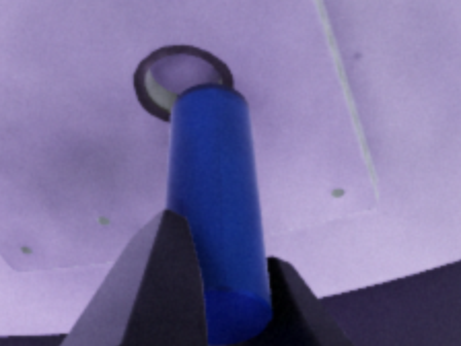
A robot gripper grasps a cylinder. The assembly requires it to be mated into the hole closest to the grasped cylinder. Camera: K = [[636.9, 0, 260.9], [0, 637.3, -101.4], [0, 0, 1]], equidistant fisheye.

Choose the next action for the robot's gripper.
Swing the cylinder's rear end 2 degrees left, pivoting on its leading end. Shift the cylinder 6.2 mm left and 1.8 mm away from the camera. Then slide it straight in.
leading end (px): (210, 113)
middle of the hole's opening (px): (183, 86)
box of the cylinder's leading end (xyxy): [171, 81, 250, 143]
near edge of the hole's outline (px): (185, 54)
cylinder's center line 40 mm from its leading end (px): (214, 269)
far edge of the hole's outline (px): (181, 116)
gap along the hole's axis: 10.6 mm
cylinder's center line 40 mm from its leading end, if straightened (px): (203, 272)
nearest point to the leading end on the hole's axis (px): (179, 117)
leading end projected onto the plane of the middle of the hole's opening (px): (212, 82)
